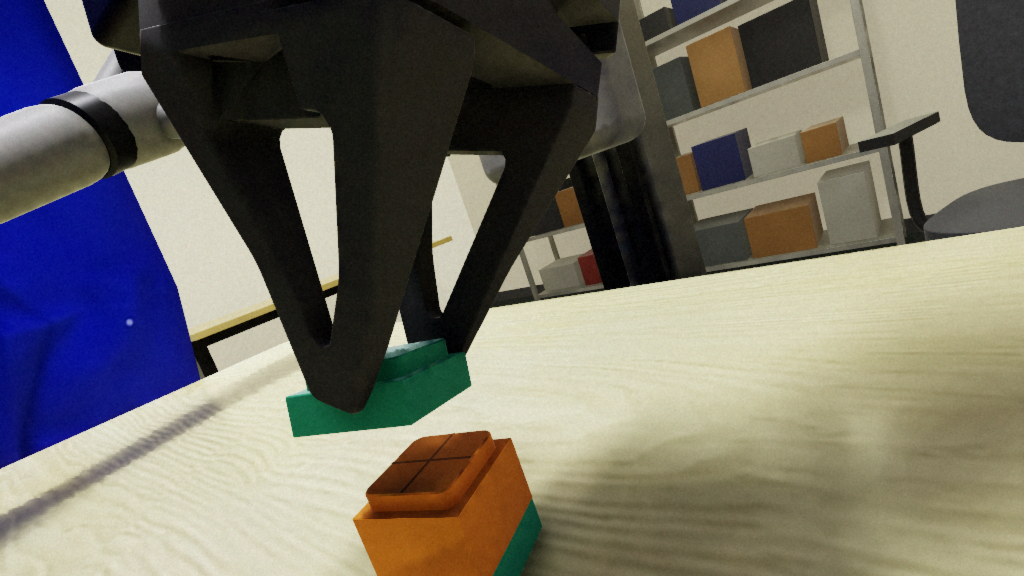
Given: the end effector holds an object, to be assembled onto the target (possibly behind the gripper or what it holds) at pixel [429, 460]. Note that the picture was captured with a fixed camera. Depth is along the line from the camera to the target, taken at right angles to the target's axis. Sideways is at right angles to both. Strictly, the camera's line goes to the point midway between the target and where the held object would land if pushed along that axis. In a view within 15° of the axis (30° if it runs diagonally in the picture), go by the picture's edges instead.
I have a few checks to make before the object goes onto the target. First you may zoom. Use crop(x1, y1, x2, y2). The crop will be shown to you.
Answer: crop(190, 236, 530, 576)
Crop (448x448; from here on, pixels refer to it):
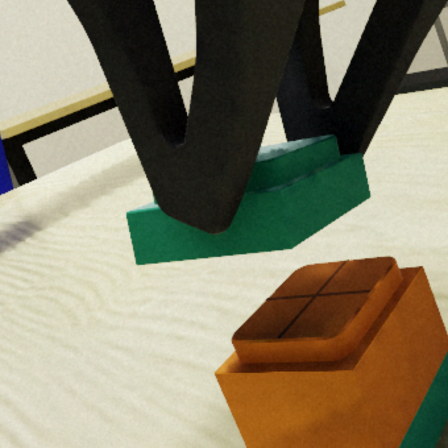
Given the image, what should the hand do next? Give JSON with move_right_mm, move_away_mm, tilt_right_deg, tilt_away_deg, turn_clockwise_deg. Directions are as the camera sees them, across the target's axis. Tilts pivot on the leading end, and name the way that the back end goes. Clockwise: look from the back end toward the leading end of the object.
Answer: {"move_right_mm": 4.5, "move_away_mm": 1.6, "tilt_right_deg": -10, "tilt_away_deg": -7, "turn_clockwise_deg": 6}
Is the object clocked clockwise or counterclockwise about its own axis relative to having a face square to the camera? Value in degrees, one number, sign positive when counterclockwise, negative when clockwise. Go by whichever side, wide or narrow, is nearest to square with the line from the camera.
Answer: -36
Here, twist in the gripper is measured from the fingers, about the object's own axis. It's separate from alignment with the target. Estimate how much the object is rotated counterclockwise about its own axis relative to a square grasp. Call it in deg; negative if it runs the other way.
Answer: +12
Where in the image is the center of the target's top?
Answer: (315, 295)
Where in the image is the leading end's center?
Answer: (262, 228)
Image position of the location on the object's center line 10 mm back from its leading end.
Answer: (252, 176)
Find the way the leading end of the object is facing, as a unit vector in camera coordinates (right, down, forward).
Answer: [0.20, 0.98, 0.01]
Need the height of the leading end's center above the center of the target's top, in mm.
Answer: 17.5
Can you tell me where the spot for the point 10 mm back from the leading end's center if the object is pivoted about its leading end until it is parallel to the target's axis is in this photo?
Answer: (243, 180)
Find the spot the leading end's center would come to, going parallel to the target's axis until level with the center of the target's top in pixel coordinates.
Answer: (295, 309)
